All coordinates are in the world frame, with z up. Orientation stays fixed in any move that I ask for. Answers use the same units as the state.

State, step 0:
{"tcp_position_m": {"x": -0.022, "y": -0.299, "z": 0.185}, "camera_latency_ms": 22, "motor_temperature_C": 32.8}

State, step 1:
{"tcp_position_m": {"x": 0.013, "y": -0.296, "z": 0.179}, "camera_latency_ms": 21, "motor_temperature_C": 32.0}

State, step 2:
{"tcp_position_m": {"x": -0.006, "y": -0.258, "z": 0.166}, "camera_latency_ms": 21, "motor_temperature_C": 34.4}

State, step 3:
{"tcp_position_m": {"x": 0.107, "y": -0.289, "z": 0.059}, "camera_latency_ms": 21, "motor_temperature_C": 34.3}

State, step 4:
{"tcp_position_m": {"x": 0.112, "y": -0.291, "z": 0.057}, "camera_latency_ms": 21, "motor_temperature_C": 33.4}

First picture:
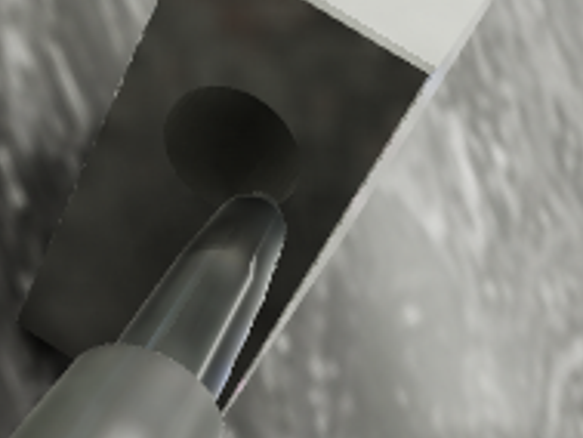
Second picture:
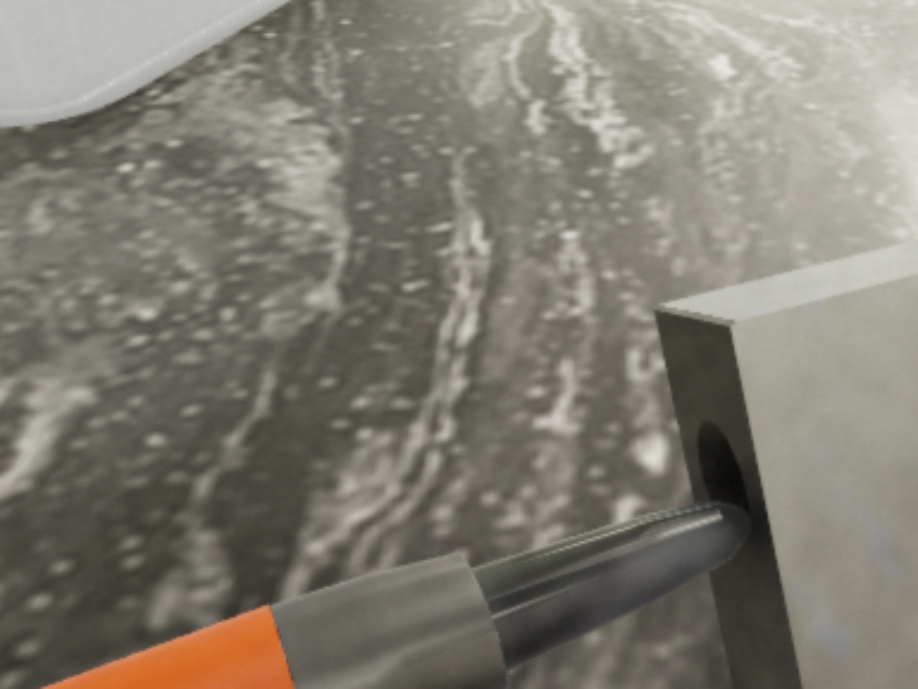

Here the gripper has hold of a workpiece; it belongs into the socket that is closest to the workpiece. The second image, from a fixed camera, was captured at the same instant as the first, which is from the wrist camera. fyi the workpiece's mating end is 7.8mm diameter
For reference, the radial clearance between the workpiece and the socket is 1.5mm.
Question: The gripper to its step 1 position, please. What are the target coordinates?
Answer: {"x": 0.013, "y": -0.296, "z": 0.179}
